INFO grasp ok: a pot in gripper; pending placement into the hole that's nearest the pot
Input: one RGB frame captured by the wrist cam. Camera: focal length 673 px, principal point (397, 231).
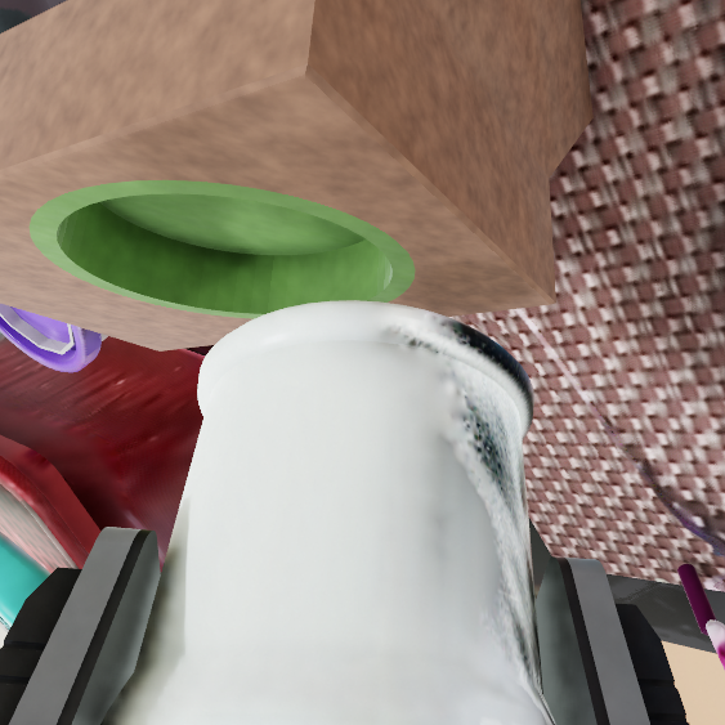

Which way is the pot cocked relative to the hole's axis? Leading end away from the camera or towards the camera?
Away

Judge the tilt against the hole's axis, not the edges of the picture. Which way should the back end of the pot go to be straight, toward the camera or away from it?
Away from the camera, by 18.8°.

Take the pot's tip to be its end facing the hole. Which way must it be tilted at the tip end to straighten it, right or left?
left

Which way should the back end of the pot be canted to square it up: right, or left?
It should be canted right.

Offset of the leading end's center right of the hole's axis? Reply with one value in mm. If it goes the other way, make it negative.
29.7

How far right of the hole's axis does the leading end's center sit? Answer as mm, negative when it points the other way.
29.7
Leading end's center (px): (366, 395)
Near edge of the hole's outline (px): (219, 195)
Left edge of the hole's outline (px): (61, 251)
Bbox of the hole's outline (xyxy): [56, 193, 392, 314]
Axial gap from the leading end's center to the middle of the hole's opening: 24.5 mm
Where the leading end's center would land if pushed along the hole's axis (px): (373, 279)
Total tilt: 19.2°
